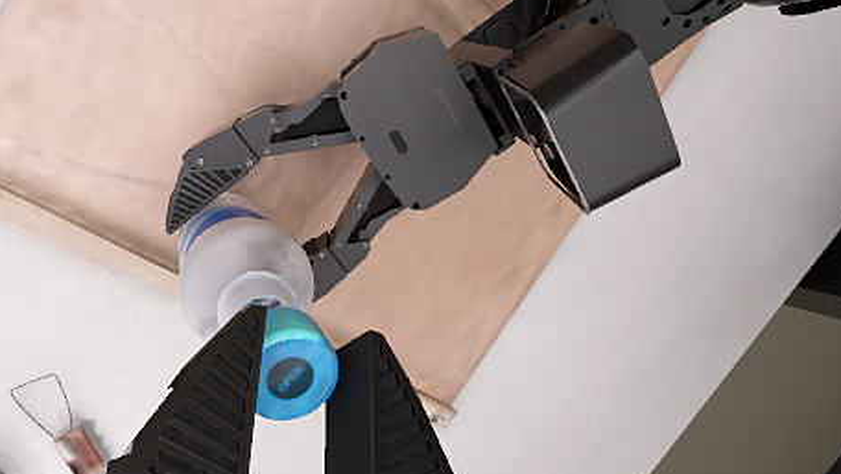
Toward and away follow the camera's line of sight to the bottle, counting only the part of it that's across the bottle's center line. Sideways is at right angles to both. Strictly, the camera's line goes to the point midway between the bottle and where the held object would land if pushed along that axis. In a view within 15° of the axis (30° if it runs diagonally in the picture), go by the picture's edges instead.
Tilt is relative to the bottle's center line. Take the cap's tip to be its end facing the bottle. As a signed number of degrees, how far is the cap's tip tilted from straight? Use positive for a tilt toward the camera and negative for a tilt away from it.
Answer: +4°
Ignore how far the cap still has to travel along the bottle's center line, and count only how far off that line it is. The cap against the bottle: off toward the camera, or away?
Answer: toward the camera
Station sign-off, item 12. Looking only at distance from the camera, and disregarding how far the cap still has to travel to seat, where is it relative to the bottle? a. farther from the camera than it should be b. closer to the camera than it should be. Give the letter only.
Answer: b
